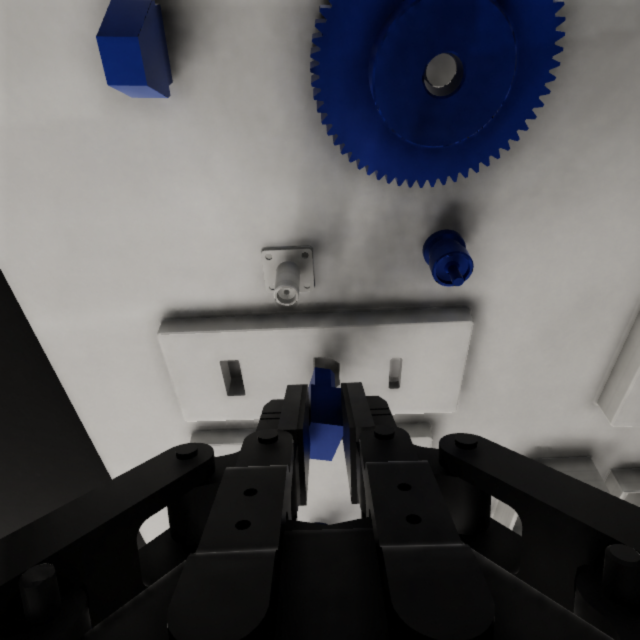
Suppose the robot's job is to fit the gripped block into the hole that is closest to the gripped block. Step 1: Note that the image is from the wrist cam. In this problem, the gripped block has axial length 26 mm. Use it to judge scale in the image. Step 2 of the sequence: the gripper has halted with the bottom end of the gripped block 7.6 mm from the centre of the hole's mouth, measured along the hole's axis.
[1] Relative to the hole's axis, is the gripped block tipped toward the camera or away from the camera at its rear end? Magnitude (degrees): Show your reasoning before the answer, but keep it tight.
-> If it were straight, the gripped block would be seen about 45° from end-on
It's seen about 50° from end-on
Its rear end leans 50 - 45 = 5° away from the camera, so its leading end points toward the camera
Final answer: 5 deg away
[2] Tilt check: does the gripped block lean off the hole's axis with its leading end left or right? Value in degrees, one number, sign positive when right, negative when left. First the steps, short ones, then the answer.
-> Leading end at [320, 383]
20 mm back along its center line: [321, 427]
If it were straight, that would be at [321, 424]
The difference has a component of 0.3 px right
At about 2.89 px/mm, that's 0.3 / 2.89 = 0.1 mm
Its rear end leans asin(0.1 / 20) = 0° that way
Final answer: 0
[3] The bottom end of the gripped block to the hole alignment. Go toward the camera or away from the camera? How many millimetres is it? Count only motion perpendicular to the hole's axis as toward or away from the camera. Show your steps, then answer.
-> Leading end at [320, 383], hole at [326, 374]
Gap along the axis ≈ 7.6 mm
Pushed straight in, it lands at [320, 369]
Its miss has a component of 5.8 px toward the camera
Scale that way ≈ 1.85 px/mm
Offset = 5.8 / 1.85 = 3.1 mm
Final answer: 3.1 mm away
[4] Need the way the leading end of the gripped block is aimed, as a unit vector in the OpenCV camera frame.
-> [-0.02, -0.67, 0.74]
